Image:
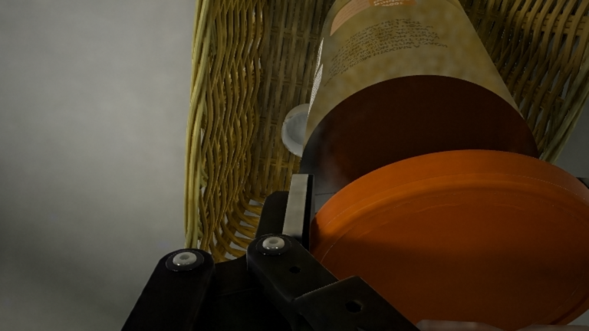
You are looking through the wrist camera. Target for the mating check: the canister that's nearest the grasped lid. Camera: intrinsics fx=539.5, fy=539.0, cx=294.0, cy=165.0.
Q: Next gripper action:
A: Swing the grasped lid's tail end 12 deg nearer to the camera, pivoting on its leading end. Shift the grasped lid 0.0049 m to the left and 0.0037 m nearer to the camera. Then guide it straight on.

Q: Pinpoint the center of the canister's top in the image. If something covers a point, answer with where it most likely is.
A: [415, 183]

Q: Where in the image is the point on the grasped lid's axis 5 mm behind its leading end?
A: [449, 271]

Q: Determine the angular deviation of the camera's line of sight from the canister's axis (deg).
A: 35

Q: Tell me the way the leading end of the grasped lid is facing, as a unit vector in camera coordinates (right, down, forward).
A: [0.04, -0.69, 0.72]

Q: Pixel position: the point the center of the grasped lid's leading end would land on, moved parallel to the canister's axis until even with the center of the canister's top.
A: [433, 190]

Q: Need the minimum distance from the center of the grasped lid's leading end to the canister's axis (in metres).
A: 0.0062
